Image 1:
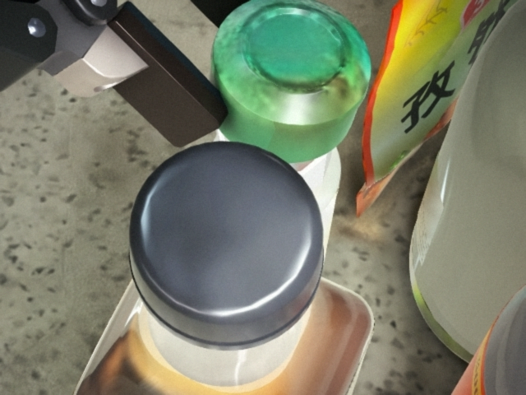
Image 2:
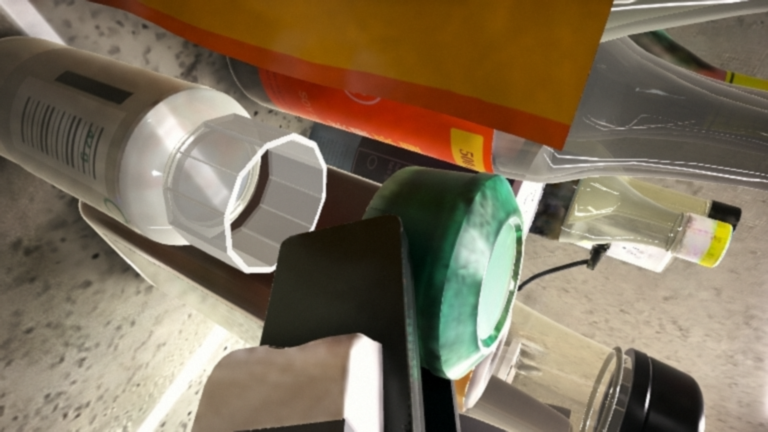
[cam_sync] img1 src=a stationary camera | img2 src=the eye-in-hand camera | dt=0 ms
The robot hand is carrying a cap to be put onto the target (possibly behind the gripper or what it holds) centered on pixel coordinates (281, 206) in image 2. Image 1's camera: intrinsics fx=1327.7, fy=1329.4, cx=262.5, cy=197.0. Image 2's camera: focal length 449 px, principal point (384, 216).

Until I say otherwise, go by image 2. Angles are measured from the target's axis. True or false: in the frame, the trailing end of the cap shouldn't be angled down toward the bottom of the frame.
False
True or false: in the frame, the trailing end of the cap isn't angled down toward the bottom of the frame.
True
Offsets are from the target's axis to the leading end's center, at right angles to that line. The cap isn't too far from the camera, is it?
Yes, it is.
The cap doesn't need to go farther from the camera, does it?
No, it doesn't.
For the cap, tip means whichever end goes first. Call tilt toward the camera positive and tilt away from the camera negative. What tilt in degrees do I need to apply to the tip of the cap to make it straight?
+6.6°
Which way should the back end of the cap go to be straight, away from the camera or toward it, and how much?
Away from the camera, 6.6 degrees.
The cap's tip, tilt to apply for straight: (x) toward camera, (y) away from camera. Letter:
x
